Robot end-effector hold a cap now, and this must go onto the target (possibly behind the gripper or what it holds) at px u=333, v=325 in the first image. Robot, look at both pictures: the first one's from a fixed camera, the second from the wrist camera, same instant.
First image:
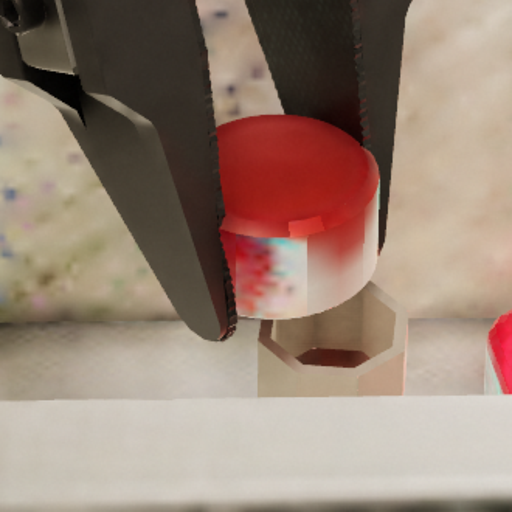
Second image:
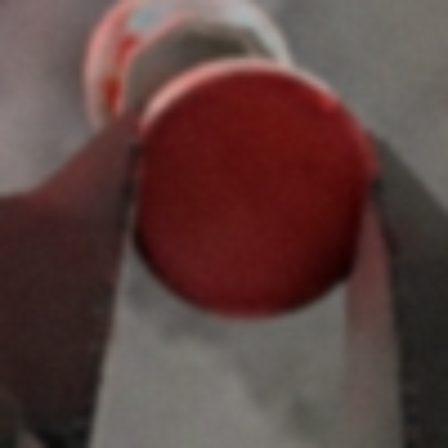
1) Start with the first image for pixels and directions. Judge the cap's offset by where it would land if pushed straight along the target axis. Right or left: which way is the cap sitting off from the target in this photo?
left

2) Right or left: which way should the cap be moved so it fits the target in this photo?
right

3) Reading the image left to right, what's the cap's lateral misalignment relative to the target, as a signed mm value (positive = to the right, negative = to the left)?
-6.6 mm

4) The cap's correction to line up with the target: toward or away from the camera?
Toward

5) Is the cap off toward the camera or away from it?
away

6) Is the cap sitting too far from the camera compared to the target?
Yes

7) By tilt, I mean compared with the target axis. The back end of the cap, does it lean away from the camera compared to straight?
Yes

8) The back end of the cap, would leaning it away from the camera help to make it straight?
No
